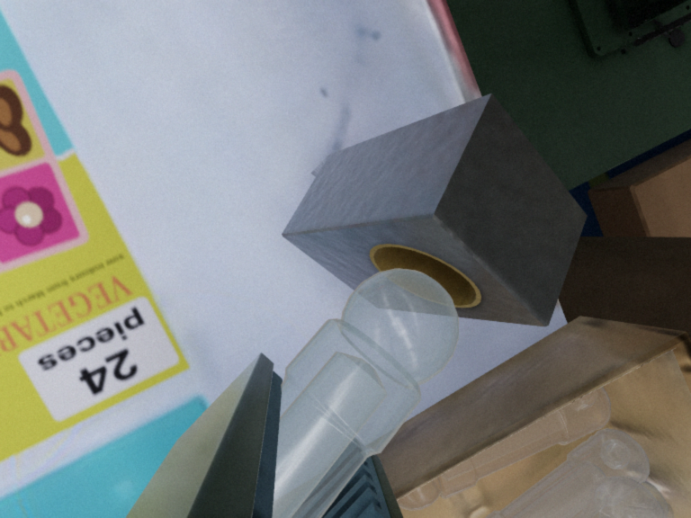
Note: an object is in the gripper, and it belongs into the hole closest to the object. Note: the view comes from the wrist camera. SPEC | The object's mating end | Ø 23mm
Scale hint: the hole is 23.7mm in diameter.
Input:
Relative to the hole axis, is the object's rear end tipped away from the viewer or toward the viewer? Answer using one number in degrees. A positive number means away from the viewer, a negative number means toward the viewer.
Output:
1
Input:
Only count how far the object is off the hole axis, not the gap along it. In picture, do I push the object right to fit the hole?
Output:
No
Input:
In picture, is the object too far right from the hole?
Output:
Yes
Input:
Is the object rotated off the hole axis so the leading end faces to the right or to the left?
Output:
Right
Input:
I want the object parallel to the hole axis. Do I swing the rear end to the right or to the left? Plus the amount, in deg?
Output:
Right, 14 deg
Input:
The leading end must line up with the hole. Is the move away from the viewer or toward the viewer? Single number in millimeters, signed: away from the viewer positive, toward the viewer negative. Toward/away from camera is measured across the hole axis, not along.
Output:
5.0
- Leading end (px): (434, 284)
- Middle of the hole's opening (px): (423, 277)
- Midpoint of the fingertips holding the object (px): (280, 452)
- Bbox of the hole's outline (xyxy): [373, 246, 476, 305]
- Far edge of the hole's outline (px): (416, 293)
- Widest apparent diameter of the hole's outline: 110 px
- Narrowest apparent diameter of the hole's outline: 39 px
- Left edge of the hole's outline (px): (373, 255)
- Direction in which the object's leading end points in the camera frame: [0.65, -0.72, 0.25]
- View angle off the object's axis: 71 deg
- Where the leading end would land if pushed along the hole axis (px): (438, 275)
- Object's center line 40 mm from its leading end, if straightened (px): (347, 475)
